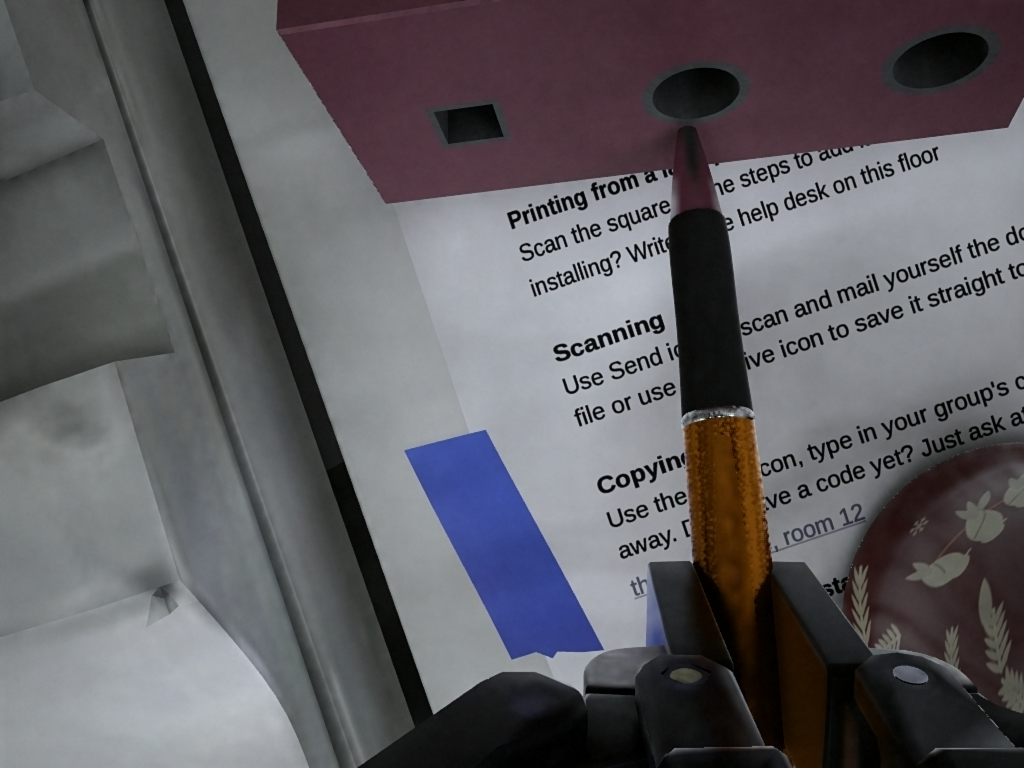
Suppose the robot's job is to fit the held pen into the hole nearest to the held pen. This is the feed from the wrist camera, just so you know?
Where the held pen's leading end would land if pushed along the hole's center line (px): [686, 127]

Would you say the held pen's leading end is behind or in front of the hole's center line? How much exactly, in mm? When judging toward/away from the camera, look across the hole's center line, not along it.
Behind, 10.1 mm

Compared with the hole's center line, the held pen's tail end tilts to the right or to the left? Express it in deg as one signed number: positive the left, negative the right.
0

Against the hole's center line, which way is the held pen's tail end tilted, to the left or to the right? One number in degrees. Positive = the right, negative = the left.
0
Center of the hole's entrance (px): [695, 94]
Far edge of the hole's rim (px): [698, 118]
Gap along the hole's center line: 0.6 mm
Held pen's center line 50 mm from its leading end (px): [714, 390]
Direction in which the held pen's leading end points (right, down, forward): [-0.04, -0.95, 0.30]

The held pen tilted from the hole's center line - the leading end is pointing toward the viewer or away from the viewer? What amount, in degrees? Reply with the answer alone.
Toward, 1 degree
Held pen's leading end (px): [686, 130]
